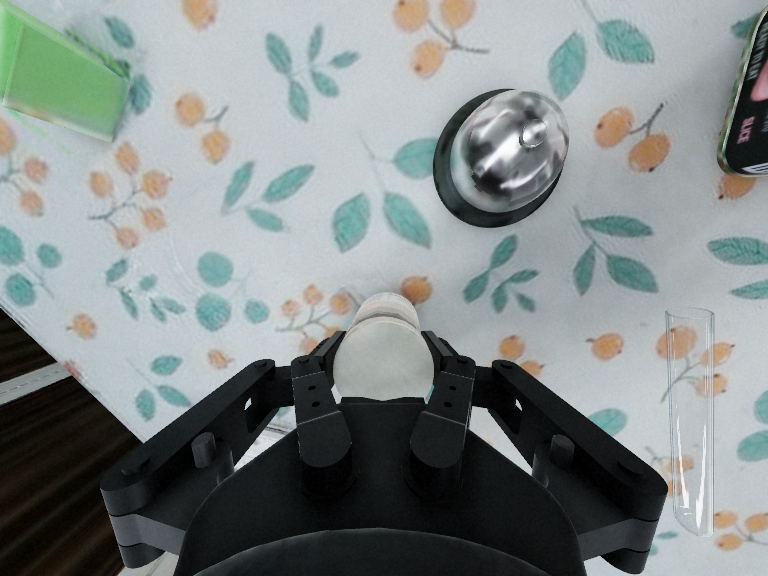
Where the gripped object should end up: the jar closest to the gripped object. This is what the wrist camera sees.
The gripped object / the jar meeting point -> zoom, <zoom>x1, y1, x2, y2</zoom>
<zoom>310, 290, 470, 450</zoom>
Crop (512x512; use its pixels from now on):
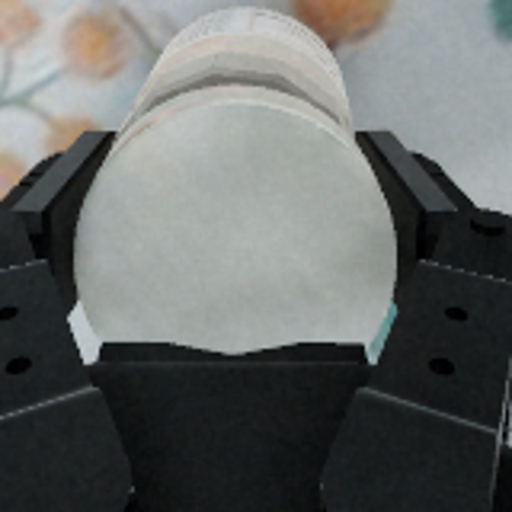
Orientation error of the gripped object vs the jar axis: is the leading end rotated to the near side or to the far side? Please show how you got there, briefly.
If it were straight, the gripped object would be seen about 31° from end-on
It's seen about 23° from end-on
Its tail end leans 31 - 23 = 8° to the near side, so its leading end points to the far side
Final answer: Far side
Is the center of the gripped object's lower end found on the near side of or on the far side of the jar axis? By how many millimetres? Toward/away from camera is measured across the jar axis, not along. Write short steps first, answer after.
Leading end at [235, 231], jar at [232, 189]
Gap along the axis ≈ 4.2 mm
Pushed straight on, it lands at [237, 219]
Its miss has a component of 28.6 px to the far side
Scale that way ≈ 4.81 px/mm
Offset = 28.6 / 4.81 = 5.9 mm
Final answer: Far side, 5.9 mm
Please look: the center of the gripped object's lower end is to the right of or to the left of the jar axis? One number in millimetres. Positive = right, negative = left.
+1.7
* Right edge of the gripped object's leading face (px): [383, 252]
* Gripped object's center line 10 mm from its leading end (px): [235, 255]
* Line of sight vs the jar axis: 28°
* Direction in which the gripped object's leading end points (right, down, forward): [0.01, -0.08, 1.00]
